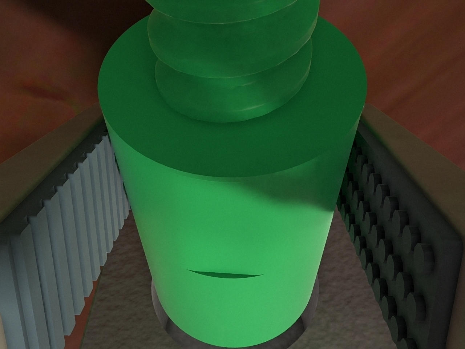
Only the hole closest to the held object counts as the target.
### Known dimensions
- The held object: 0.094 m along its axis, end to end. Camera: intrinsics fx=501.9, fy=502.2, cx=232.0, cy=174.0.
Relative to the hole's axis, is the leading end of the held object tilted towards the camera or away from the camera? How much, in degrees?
Away, 3 degrees
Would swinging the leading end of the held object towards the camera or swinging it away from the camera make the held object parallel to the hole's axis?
Towards
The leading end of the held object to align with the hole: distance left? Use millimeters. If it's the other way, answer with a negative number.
-0.3
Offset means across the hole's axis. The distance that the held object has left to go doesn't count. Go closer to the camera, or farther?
Farther.
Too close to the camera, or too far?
Too close.
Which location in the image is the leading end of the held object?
(234, 267)
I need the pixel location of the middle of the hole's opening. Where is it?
(235, 280)
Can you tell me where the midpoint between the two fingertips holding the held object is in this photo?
(232, 152)
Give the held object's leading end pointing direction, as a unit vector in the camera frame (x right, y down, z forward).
[0.01, 0.61, 0.79]
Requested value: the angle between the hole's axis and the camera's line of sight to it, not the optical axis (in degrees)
29 degrees
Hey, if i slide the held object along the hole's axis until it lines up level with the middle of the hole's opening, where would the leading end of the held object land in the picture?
(234, 286)
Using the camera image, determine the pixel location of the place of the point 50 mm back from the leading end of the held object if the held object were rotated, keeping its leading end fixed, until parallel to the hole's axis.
(233, 132)
